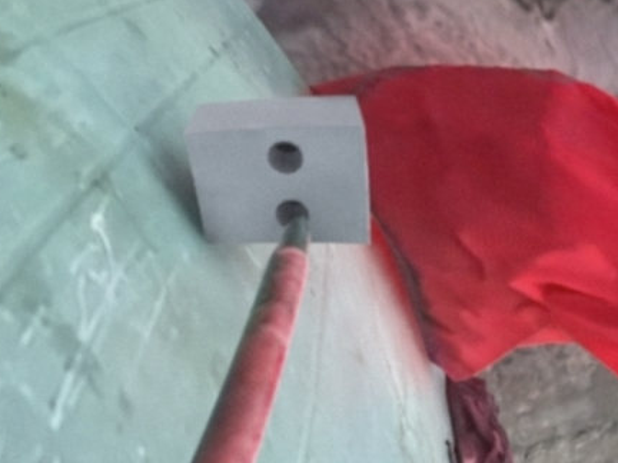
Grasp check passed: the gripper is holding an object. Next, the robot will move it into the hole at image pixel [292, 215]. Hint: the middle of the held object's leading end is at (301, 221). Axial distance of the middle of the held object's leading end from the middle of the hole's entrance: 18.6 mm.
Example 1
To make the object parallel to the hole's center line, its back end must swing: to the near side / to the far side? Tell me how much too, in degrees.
Far side, 2°

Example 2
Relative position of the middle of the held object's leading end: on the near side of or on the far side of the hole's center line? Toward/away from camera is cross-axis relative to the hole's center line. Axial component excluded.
Near side

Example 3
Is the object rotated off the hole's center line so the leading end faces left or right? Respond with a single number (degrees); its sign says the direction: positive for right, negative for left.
+6

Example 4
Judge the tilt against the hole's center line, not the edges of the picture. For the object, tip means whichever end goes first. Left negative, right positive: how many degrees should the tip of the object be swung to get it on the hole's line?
-6°

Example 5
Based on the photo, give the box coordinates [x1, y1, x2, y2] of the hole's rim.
[275, 199, 309, 230]

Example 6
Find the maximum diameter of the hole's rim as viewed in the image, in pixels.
35 px

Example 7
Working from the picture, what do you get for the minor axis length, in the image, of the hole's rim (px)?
30 px

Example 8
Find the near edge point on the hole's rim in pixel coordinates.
(292, 199)

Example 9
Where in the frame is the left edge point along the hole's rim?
(275, 213)

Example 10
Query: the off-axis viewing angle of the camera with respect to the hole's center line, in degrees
26°

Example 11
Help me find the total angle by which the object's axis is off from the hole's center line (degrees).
6°
